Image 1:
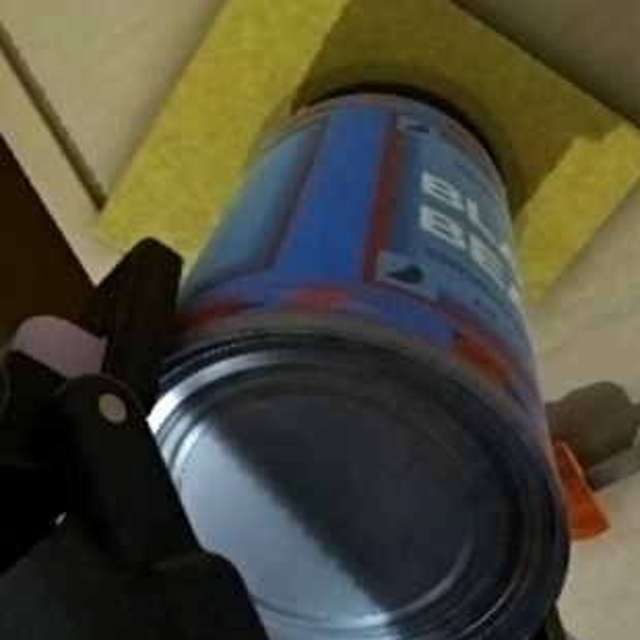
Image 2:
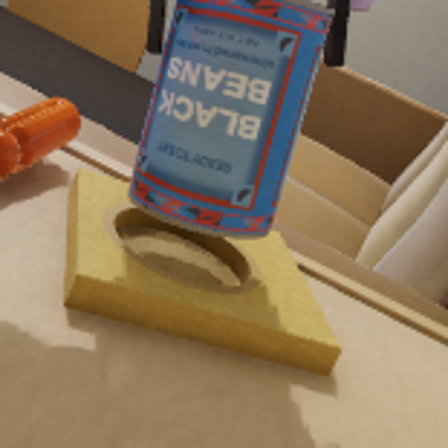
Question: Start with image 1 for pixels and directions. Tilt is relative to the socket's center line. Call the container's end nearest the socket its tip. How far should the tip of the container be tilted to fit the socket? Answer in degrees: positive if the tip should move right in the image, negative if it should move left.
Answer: +5°
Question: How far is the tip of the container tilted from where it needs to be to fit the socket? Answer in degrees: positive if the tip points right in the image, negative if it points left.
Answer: -5°
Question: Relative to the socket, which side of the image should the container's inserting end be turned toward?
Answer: Right
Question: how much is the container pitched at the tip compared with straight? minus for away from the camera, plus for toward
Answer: +9°
